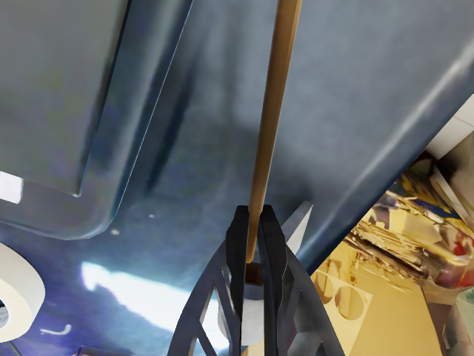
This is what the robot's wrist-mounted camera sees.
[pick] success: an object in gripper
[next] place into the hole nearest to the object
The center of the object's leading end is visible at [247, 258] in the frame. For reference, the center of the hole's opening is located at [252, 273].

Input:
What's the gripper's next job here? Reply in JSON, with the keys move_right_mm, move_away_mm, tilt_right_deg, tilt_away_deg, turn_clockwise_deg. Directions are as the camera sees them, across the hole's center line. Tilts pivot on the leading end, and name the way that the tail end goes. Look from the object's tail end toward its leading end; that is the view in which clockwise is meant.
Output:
{"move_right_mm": 3.4, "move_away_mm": -0.5, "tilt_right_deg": 0, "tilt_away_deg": 8, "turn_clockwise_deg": 0}

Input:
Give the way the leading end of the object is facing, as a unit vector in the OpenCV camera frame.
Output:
[-0.07, 0.69, 0.72]

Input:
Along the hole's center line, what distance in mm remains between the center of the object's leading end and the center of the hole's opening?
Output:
8.0 mm

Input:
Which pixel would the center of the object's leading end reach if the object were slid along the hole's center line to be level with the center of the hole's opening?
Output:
[245, 270]
